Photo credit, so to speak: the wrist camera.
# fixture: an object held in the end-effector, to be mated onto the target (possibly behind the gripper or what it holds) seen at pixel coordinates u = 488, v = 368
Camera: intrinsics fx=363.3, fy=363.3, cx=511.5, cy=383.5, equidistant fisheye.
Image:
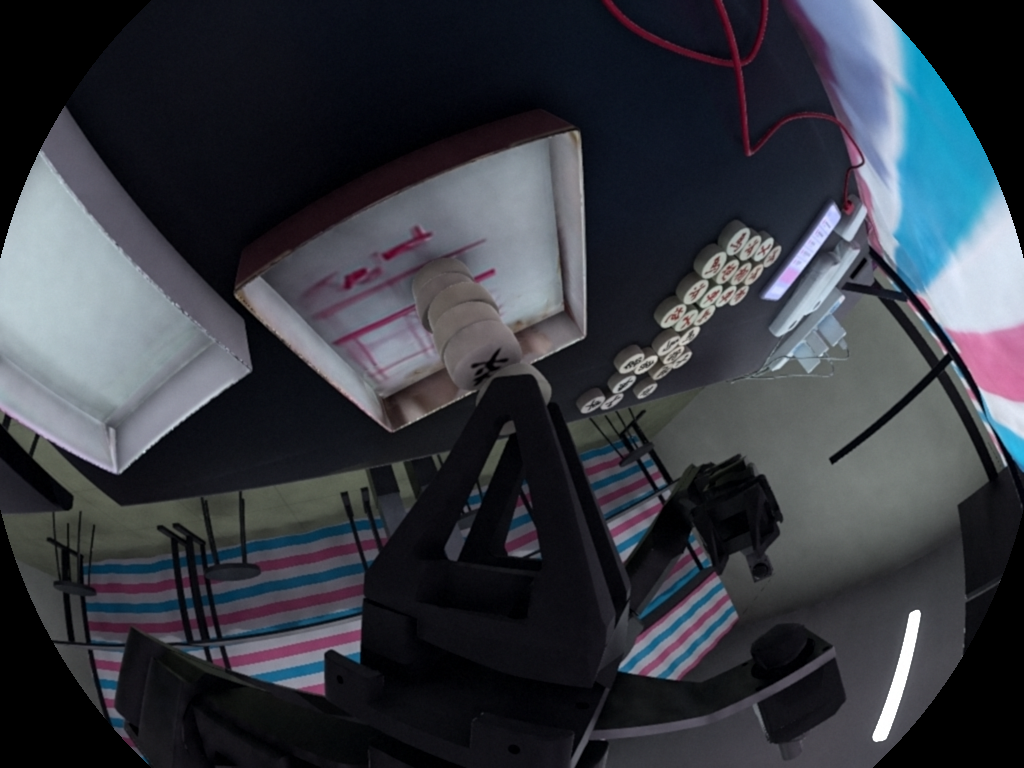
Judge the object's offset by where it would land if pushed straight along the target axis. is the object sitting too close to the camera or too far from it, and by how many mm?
too far from the camera, 11.0 mm
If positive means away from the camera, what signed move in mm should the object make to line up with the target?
-11.0 mm
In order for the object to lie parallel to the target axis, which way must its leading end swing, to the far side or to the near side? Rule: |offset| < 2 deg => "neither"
near side
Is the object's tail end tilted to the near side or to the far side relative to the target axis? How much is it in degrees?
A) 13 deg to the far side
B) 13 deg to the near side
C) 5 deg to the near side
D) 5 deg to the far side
C
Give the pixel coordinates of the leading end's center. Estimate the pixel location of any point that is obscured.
(506, 390)
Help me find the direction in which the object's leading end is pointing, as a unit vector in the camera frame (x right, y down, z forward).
[-0.54, -0.64, 0.54]
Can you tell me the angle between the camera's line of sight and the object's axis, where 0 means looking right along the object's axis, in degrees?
57 deg
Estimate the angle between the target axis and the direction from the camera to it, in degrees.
57 deg
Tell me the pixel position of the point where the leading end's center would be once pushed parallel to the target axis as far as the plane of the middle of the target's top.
(500, 380)
